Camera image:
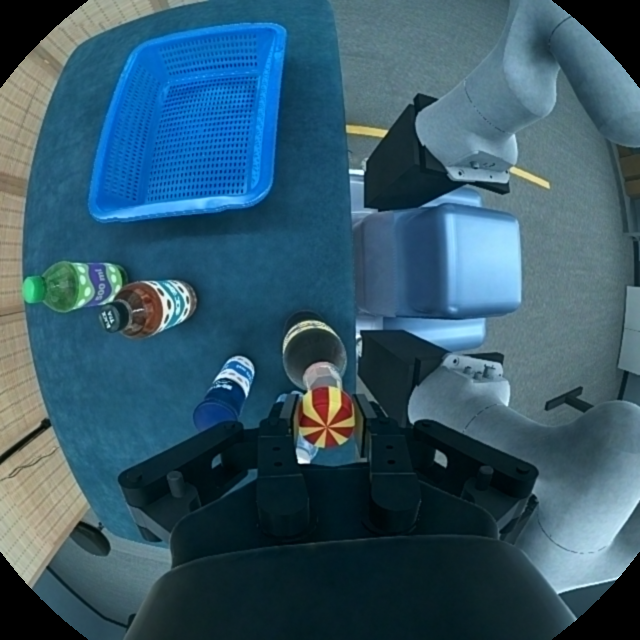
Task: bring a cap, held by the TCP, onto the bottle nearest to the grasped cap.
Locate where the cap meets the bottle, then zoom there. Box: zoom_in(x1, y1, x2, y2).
zoom_in(260, 350, 390, 480)
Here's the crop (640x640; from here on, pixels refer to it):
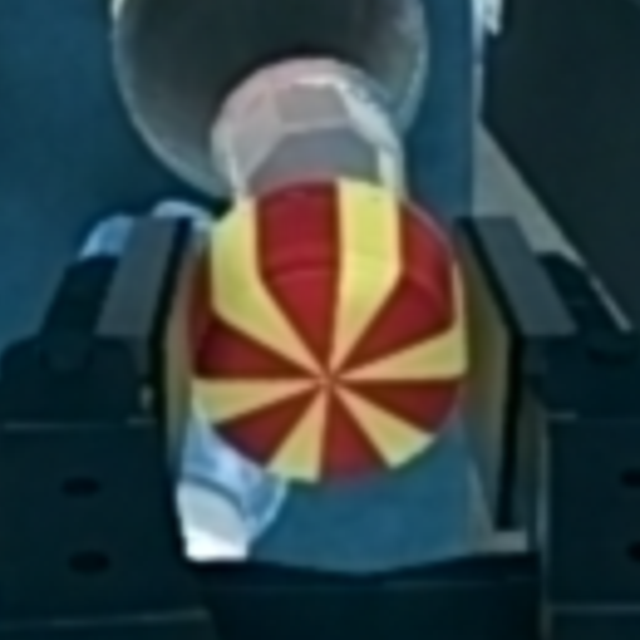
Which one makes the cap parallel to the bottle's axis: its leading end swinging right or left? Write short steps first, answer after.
Leading end at (324, 297)
10 mm back along its center line: (326, 341)
If it were straight, that would be at (337, 338)
The difference has a component of 10.6 px left
At about 9.04 px/mm, that's 10.6 / 9.04 = 1.2 mm
Its tail end leans asin(1.2 / 10) = 7° that way, so its leading end points right
Answer: Left
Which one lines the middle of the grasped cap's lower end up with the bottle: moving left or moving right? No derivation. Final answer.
Right
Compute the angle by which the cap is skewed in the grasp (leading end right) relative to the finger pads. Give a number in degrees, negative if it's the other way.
0
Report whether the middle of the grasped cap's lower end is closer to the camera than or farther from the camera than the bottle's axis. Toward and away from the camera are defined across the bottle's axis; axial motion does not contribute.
Closer
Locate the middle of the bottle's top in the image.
(323, 197)
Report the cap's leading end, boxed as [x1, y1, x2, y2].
[189, 176, 458, 407]
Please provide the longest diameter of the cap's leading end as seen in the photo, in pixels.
269
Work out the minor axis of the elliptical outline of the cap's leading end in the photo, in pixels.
228
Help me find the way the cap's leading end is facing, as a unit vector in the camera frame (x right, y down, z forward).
[-0.01, -0.19, 0.98]
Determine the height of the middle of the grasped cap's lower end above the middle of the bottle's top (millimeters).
38.9
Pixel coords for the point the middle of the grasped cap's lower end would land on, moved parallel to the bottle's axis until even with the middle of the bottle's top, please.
(287, 173)
